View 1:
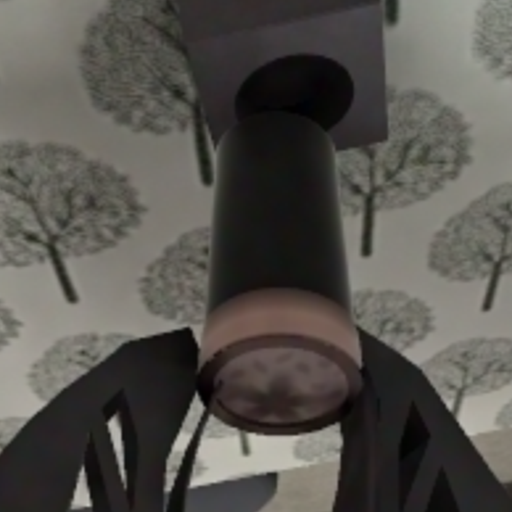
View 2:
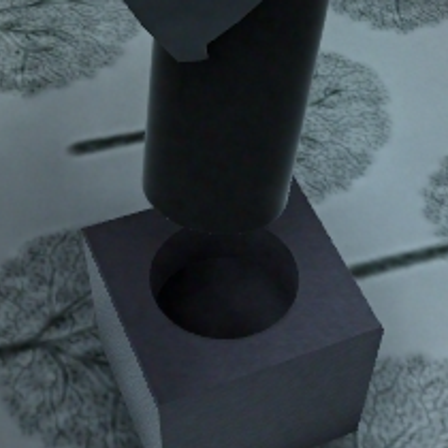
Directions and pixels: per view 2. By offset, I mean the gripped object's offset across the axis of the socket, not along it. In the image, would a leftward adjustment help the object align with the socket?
No

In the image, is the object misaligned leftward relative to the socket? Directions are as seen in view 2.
Yes

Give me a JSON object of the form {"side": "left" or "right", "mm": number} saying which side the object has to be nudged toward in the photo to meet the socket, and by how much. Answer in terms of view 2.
{"side": "right", "mm": 1.5}

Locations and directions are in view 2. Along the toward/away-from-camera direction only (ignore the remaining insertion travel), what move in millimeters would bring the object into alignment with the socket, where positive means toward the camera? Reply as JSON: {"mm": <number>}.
{"mm": 5.7}

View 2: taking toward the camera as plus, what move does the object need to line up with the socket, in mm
+5.7 mm

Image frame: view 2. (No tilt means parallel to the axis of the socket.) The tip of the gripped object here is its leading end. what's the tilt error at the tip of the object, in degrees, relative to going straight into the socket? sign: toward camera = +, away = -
+11°

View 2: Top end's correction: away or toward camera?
toward

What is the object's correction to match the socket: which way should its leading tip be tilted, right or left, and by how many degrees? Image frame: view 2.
Right, 6 degrees

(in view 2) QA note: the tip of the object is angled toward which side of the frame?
Left
